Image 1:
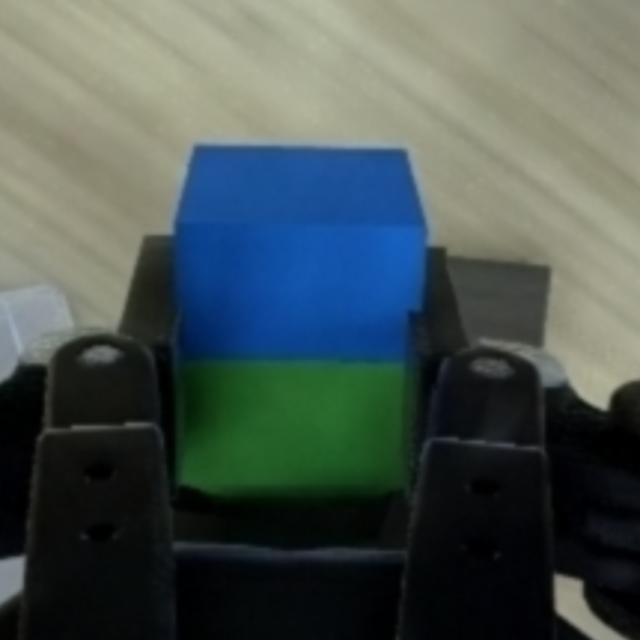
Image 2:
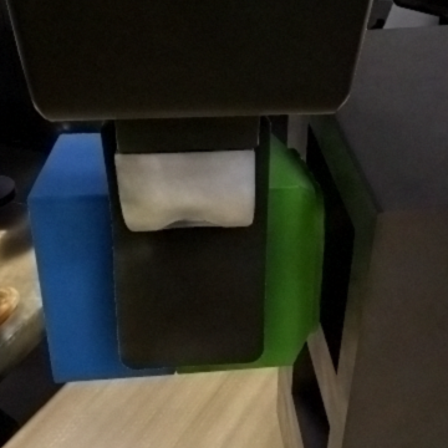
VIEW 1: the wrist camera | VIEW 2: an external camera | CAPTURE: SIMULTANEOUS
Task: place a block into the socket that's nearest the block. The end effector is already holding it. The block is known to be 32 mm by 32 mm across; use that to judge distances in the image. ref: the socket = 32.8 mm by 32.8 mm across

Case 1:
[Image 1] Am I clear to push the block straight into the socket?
Not yet. Tilt the block's back end 2° farther from the camera, pivoting on its leading end. Roll it 14° clockwise, as seen from its back end. Shift the block 1.9 mm farther from the camera. Then slide it straight in.
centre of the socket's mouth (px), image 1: (291, 464)
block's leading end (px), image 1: (294, 454)
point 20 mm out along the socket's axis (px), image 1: (294, 345)
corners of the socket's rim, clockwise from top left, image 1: (220, 402), (413, 428), (378, 540), (152, 506)
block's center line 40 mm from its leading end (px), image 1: (300, 205)
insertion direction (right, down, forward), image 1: [-0.03, 0.95, 0.31]
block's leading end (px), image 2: (305, 236)
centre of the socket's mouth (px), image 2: (322, 245)
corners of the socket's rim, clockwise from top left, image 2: (308, 120), (355, 231), (336, 376), (299, 255)
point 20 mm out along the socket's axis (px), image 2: (211, 255)
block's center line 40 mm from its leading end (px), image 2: (77, 248)
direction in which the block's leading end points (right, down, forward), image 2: [0.99, -0.05, 0.10]
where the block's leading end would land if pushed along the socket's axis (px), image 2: (321, 235)
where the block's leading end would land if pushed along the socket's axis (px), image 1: (293, 471)
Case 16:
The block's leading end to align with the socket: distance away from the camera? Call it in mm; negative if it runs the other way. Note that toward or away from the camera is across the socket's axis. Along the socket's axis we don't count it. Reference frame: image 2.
0.5
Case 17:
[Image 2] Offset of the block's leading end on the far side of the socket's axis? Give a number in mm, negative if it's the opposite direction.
-0.5
